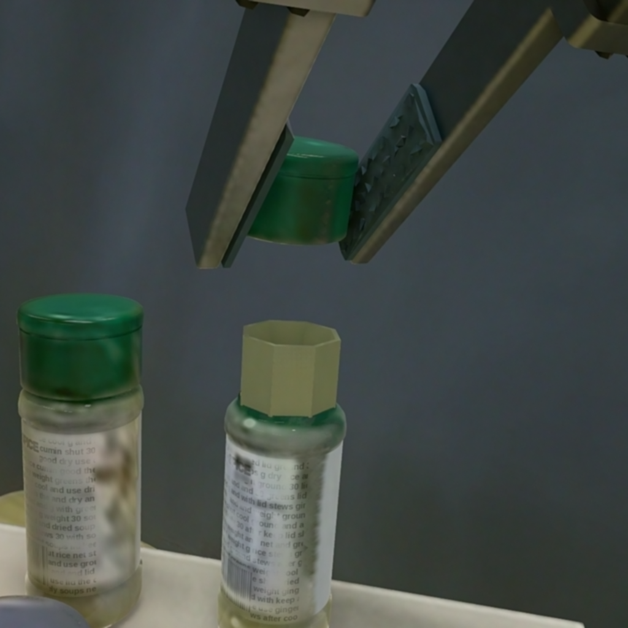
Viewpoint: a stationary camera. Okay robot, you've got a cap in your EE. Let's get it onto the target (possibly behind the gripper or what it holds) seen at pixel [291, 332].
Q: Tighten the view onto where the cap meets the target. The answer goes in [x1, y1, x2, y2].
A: [100, 50, 460, 410]
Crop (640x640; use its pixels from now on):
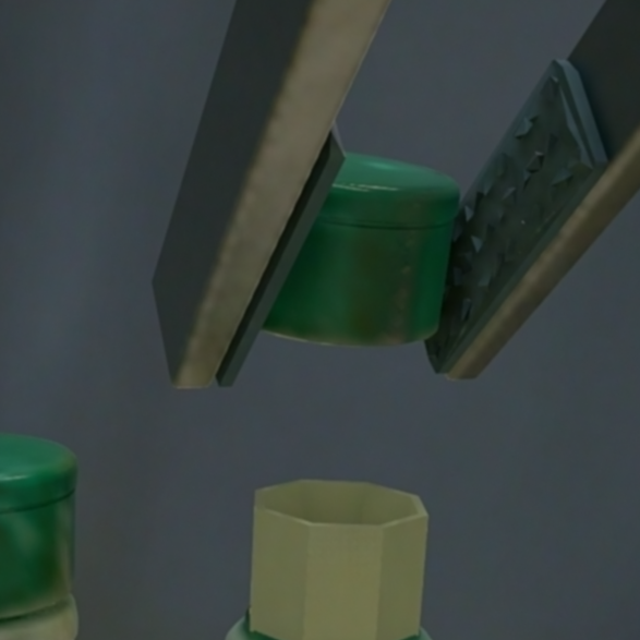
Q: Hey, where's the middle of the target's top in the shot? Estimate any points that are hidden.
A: [340, 501]
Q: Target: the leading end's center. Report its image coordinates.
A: [328, 315]
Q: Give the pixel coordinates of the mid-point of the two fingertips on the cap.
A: [321, 329]
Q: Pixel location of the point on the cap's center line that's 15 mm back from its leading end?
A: [339, 219]
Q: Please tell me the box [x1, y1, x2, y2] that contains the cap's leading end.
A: [218, 286, 437, 348]
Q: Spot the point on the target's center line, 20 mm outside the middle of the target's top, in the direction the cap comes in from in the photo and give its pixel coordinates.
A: [347, 378]
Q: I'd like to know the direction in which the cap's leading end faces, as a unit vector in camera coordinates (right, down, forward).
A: [-0.13, 0.92, 0.37]
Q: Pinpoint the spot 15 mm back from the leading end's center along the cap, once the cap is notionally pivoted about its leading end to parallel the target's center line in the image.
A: [333, 217]
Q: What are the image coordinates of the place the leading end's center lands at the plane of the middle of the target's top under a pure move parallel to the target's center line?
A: [319, 494]
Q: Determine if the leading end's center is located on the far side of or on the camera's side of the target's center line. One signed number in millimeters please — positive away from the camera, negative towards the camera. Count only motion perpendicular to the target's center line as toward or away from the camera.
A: 3.6
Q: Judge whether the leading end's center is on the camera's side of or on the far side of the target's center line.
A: far side
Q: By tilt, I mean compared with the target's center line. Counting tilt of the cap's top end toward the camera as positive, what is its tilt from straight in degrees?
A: 8.1°
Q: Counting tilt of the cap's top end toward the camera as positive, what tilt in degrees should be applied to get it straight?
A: -8.1°
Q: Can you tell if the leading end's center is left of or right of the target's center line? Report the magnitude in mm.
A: 3.4 mm left
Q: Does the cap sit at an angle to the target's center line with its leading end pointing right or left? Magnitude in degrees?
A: 3.6° left
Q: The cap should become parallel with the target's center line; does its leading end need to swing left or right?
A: right
